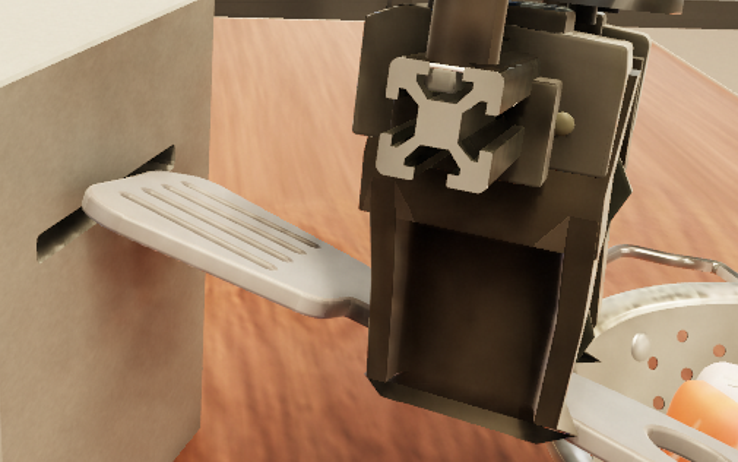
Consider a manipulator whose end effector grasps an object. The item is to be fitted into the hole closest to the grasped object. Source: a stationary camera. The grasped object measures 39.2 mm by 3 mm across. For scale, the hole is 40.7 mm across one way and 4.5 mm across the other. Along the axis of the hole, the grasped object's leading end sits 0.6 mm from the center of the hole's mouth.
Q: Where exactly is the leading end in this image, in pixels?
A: [122, 181]
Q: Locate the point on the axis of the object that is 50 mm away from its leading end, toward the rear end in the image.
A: [420, 329]
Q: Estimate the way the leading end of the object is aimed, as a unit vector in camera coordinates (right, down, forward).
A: [-0.85, -0.38, 0.35]
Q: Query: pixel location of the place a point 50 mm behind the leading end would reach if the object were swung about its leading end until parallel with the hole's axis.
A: [441, 255]
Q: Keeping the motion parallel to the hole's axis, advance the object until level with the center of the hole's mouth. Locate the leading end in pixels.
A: [119, 181]
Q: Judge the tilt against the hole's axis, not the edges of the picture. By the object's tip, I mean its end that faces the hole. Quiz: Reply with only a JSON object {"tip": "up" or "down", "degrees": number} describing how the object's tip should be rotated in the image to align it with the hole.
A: {"tip": "down", "degrees": 12}
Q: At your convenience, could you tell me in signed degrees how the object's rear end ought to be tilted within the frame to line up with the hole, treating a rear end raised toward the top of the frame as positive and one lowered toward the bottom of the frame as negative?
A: +12°
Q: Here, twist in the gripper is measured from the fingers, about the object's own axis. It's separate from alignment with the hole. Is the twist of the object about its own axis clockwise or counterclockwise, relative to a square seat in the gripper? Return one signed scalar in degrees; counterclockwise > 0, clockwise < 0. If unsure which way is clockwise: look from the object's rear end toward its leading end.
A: -5
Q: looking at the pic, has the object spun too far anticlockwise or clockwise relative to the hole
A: clockwise
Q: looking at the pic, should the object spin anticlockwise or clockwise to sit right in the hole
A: anticlockwise
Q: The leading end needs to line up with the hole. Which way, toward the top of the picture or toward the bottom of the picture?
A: Down
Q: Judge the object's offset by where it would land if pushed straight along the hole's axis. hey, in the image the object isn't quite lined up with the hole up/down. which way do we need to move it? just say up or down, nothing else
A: down
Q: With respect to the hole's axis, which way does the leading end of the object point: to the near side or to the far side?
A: Near side
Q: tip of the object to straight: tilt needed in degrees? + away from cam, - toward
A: +4°
